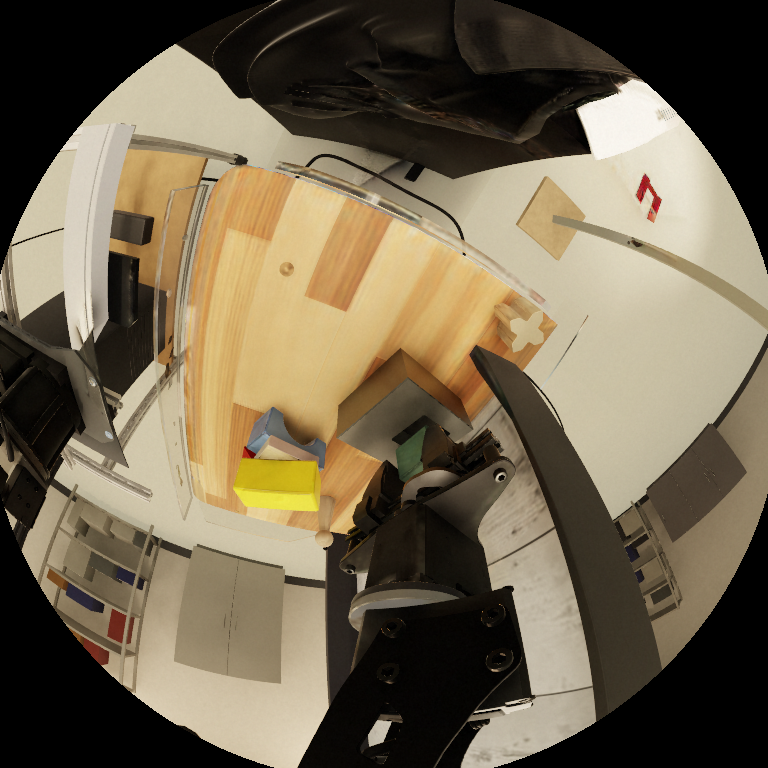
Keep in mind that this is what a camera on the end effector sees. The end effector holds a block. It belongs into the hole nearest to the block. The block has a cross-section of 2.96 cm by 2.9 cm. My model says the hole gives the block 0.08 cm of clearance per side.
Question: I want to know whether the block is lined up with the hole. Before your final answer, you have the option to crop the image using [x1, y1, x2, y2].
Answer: [370, 370, 480, 480]
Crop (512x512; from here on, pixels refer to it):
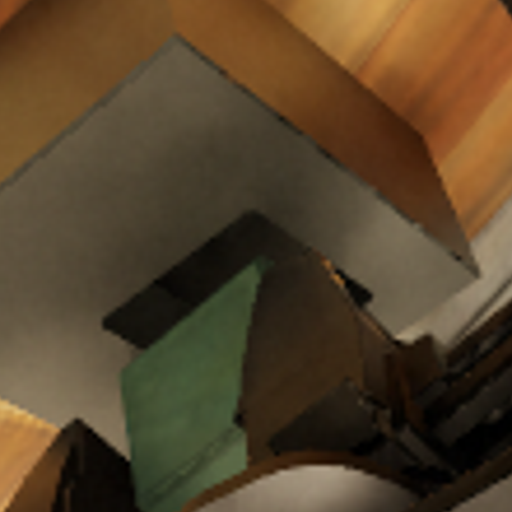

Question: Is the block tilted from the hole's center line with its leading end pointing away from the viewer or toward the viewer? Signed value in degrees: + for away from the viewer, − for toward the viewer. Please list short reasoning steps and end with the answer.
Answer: If it were straight, the block would be seen about 52° from end-on
It's seen about 40° from end-on
Its rear end leans 52 - 40 = 12° toward the viewer, so its leading end points away from the viewer
Answer: 12

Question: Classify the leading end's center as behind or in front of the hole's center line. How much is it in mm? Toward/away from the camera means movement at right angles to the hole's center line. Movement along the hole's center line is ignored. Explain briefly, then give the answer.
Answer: Leading end at [249, 361], hole at [239, 311]
Gap along the axis ≈ 6.3 mm
Pushed straight in, it lands at [242, 330]
Its miss has a component of 19.9 px away from the viewer
Scale that way ≈ 4.14 px/mm
Offset = 19.9 / 4.14 = 4.8 mm
Answer: 4.8 mm behind

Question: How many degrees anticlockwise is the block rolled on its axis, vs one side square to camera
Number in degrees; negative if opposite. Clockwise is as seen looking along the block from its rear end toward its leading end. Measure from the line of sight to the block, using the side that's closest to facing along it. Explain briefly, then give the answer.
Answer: Across its leading end, its midline runs from [178, 418] to [323, 301]
Square to the camera, that would run from [155, 388] to [342, 334]
So it's rolled about 29° anticlockwise
Answer: 29

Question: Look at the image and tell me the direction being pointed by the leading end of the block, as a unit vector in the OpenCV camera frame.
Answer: [-0.06, -0.43, 0.90]
